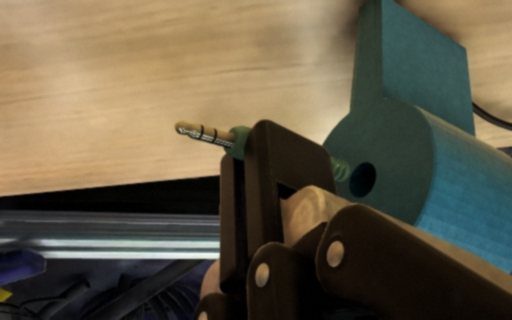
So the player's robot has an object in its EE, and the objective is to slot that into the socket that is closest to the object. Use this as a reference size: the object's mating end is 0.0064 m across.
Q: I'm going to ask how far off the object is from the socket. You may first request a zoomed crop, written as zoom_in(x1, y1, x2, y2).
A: zoom_in(310, 120, 410, 220)
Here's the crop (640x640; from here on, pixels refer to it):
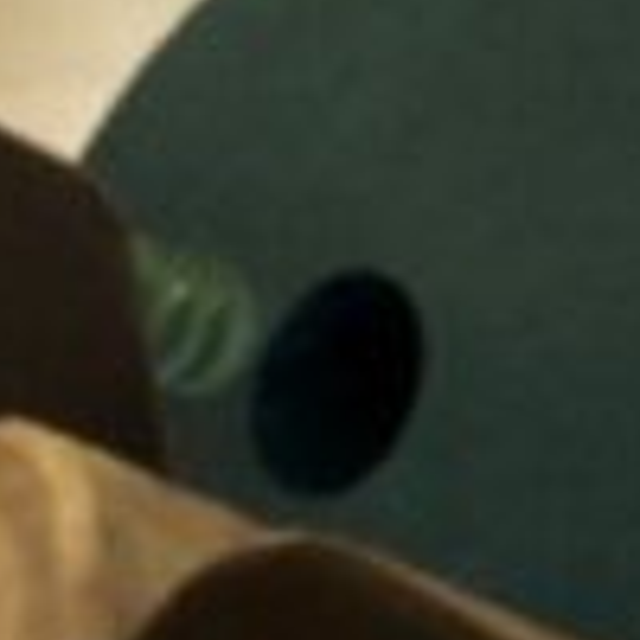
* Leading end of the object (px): (206, 327)
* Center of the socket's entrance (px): (335, 383)
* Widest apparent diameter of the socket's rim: 238 px
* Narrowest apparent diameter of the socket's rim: 159 px
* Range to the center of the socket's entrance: 15.6 cm
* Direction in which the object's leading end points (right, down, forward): [0.79, 0.20, 0.58]
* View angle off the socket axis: 49 deg
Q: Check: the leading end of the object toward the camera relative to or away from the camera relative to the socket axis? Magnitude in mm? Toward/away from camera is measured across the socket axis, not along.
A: Away, 3 mm
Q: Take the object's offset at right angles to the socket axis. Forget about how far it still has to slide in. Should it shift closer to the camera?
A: Yes
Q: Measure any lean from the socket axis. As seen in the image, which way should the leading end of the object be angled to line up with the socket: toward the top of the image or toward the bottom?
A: bottom
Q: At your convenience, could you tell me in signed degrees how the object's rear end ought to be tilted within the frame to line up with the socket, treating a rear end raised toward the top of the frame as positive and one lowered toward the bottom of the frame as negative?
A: +5°
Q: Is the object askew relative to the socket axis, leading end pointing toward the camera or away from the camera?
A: Away
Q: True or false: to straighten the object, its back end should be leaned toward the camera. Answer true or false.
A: false
